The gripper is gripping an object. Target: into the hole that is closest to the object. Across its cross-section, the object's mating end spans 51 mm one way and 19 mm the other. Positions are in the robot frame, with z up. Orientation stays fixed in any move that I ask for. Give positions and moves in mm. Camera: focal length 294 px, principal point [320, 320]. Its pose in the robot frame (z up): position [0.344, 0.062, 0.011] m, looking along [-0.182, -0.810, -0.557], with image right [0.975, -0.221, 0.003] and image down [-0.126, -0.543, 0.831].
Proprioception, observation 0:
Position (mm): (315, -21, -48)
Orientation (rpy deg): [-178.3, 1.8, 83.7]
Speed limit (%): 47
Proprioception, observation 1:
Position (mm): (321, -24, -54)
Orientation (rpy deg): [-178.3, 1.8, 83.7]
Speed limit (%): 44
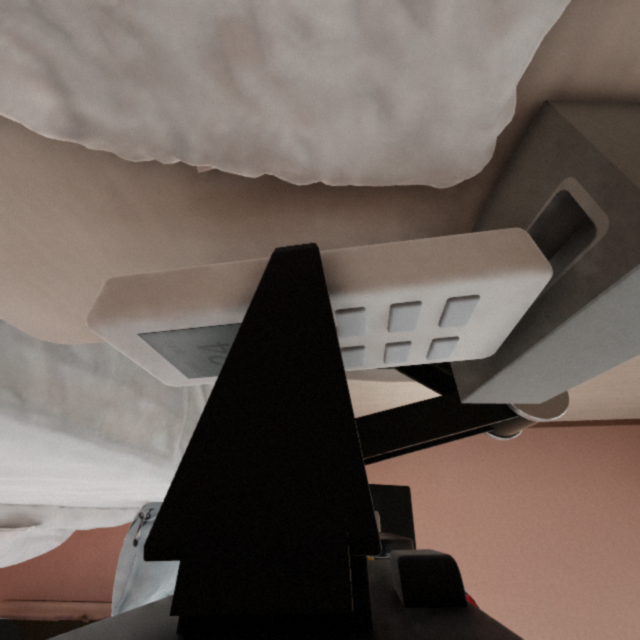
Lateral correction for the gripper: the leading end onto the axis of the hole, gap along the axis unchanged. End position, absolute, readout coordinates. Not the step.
(322, -19, -62)
